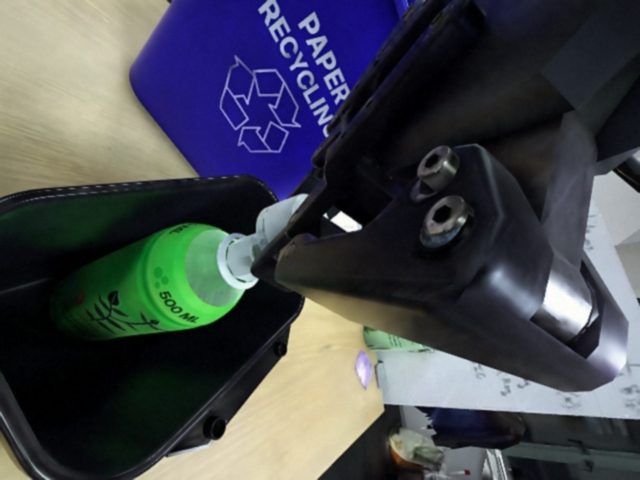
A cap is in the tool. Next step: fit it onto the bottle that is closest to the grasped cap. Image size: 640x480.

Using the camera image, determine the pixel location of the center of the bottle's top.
(266, 253)

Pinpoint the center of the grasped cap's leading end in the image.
(278, 237)

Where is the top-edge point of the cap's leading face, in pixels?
(269, 207)

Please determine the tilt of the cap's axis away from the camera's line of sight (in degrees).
51

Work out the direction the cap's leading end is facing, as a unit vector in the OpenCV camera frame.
[-0.83, 0.24, 0.51]

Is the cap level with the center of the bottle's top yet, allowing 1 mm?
No

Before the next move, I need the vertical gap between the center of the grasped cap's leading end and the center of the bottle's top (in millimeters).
18.1

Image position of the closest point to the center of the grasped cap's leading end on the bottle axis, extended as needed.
(293, 245)

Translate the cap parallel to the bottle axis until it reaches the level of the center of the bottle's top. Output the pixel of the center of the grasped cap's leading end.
(251, 246)

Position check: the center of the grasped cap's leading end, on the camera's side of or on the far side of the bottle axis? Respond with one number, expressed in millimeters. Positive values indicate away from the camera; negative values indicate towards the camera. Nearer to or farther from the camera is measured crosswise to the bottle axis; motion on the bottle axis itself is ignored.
-9.2

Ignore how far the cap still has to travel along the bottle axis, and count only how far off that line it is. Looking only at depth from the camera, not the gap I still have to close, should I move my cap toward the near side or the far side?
Toward the far side.

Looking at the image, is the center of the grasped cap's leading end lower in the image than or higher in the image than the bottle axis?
Higher

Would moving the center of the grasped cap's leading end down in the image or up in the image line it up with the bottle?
Down

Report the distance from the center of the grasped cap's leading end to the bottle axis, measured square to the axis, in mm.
10.9

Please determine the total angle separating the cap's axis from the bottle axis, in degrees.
1
